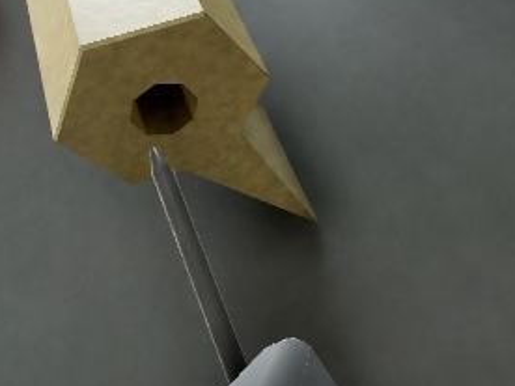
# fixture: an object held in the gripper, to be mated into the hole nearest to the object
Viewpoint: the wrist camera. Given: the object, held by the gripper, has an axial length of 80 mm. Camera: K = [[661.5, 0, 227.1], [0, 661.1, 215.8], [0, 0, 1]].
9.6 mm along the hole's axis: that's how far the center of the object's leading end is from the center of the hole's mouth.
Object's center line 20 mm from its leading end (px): [221, 328]
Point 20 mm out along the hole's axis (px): [210, 244]
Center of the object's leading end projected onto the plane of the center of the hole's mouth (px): [134, 88]
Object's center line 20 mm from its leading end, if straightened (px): [205, 313]
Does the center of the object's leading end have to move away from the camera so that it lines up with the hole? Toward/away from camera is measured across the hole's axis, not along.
Yes
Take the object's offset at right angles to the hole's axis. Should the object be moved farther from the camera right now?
Yes
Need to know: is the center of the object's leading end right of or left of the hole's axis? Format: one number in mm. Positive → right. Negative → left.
-2
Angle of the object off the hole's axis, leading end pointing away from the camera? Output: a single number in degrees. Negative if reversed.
-14
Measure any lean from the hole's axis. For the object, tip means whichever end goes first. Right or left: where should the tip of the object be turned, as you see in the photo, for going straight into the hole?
right
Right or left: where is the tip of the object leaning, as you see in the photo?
left
